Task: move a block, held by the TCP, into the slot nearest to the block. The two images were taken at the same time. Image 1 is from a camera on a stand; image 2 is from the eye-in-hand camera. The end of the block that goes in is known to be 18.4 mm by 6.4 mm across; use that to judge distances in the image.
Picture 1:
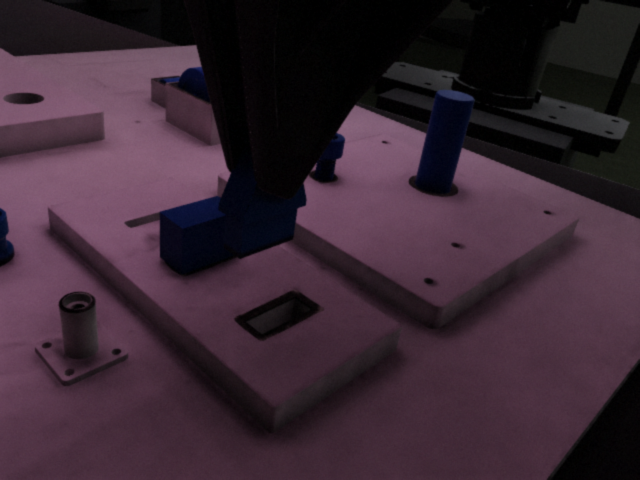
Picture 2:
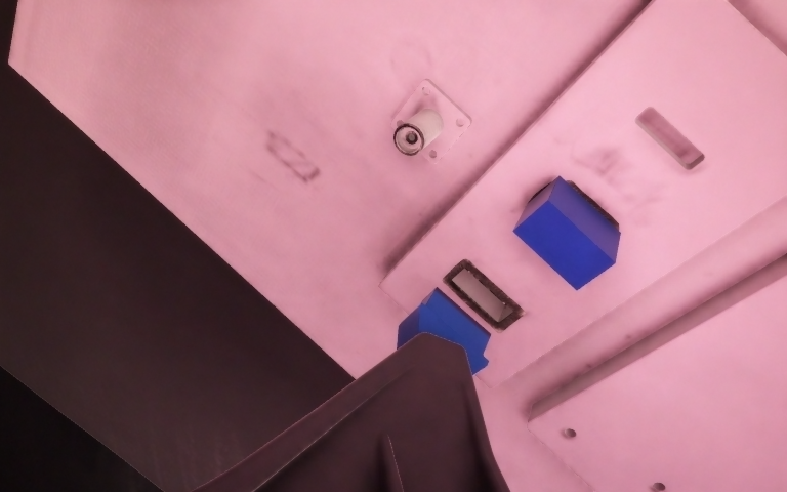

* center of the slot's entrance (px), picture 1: [279, 314]
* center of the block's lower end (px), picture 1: [259, 243]
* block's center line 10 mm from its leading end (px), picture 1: [263, 209]
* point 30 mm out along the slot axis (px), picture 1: [291, 220]
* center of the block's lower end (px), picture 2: [456, 317]
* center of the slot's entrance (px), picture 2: [481, 296]
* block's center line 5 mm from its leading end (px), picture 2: [450, 328]
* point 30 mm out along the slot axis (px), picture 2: [449, 358]
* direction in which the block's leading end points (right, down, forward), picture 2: [0.38, -0.47, 0.80]
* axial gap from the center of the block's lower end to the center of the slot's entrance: 22 mm
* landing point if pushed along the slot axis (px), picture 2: [480, 274]
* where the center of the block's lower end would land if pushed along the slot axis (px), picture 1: [253, 311]
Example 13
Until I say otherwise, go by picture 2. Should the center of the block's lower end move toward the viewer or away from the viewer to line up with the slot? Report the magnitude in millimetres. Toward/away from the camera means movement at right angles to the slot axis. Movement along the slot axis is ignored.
away, 7 mm
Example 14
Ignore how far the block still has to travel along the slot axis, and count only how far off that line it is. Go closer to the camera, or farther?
Farther.
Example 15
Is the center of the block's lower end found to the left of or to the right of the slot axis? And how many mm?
left, 3 mm
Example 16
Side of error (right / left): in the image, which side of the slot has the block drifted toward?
Left
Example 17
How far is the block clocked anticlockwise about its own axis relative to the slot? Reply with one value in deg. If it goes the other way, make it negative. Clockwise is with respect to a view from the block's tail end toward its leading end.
0.7
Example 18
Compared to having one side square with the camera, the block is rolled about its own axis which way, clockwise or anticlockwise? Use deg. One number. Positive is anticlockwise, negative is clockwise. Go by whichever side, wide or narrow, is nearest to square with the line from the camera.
-17.4
